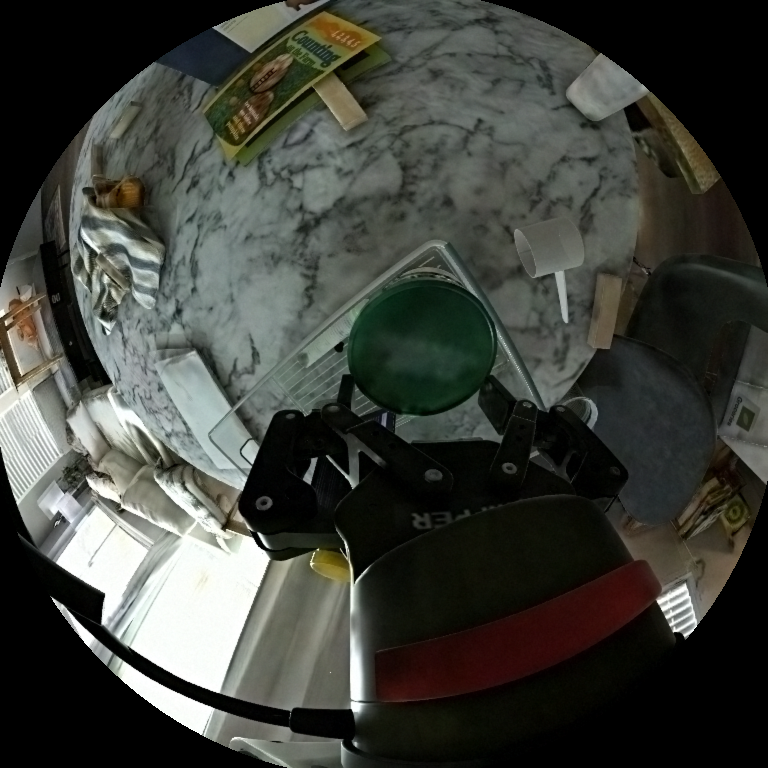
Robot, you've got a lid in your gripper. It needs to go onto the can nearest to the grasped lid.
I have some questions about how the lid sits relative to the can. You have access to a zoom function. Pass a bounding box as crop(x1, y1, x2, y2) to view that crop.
crop(310, 240, 560, 490)
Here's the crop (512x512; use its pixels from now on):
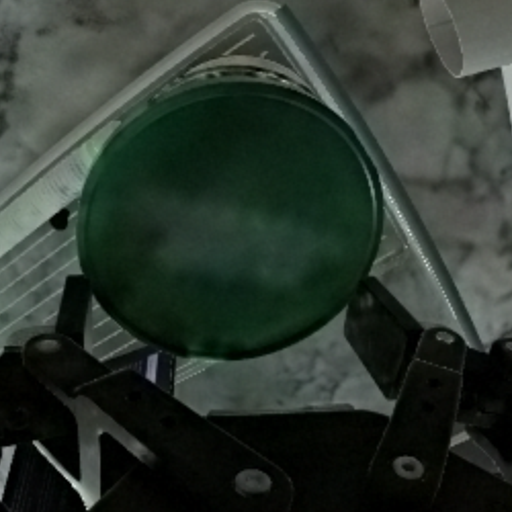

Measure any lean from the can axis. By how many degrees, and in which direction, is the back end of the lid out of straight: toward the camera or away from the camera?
5°, away from the camera

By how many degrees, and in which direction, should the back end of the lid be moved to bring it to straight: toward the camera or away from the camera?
5°, toward the camera

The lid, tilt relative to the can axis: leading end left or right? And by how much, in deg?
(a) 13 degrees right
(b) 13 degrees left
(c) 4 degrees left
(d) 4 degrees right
b

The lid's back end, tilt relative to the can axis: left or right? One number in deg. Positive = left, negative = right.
-13

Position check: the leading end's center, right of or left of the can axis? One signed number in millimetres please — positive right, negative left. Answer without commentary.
0.2

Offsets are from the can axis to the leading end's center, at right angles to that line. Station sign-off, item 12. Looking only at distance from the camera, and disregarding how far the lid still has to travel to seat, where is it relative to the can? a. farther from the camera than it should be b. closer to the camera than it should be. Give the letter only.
b

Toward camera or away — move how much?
1.7 mm away from the camera.

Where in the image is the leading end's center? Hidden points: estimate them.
(232, 230)

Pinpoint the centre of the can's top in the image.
(236, 186)

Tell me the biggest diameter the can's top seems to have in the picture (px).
240 px

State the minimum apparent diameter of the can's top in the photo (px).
226 px

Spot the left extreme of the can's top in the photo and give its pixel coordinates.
(116, 174)

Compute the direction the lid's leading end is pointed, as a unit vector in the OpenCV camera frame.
[-0.04, -0.57, 0.82]

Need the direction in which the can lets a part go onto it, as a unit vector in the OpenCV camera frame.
[0.17, -0.48, 0.86]

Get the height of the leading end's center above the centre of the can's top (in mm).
45.4 mm

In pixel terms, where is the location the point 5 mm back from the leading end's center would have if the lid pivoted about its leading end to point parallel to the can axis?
(231, 237)

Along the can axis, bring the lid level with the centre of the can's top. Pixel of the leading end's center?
(238, 181)

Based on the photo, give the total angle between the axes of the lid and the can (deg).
14 degrees
